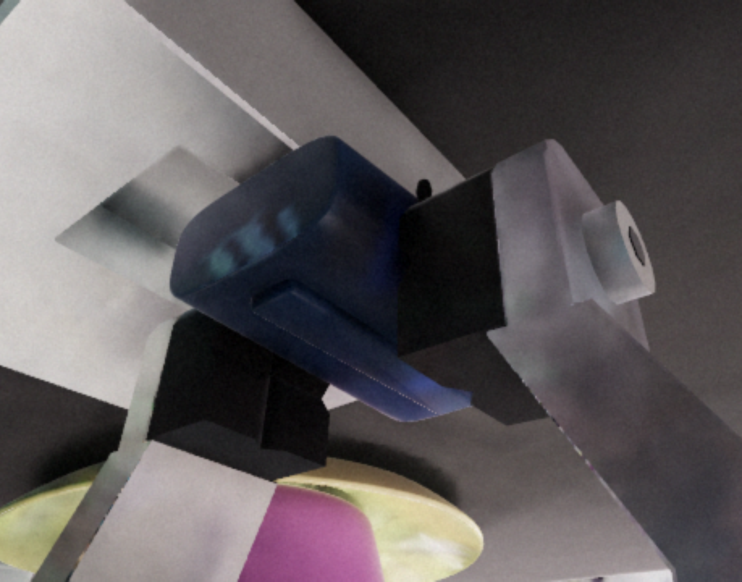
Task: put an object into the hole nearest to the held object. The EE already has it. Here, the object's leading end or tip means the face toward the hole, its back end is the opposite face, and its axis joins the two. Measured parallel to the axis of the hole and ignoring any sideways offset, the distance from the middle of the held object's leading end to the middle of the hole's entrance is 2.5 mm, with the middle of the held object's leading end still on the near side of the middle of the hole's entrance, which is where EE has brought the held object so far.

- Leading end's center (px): (377, 256)
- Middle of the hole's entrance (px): (249, 275)
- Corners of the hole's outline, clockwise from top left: (48, 241), (188, 137), (421, 305), (286, 360)
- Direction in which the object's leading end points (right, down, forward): [0.00, -0.85, 0.53]
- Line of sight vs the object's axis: 55°
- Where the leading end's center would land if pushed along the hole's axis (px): (377, 240)
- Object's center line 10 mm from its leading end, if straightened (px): (378, 330)
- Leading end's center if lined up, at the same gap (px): (247, 291)
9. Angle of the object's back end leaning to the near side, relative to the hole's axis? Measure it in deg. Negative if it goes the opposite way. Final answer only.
-1
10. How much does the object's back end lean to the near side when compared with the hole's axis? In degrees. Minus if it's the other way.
-1
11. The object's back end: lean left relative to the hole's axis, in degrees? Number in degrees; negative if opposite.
0
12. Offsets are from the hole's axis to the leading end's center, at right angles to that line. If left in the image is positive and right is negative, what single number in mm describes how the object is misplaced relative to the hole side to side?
-15.6 mm
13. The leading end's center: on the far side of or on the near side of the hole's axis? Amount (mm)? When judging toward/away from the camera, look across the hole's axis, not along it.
9.4 mm to the near side
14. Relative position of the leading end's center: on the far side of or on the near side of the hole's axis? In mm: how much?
9.4 mm to the near side
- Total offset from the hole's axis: 18.2 mm
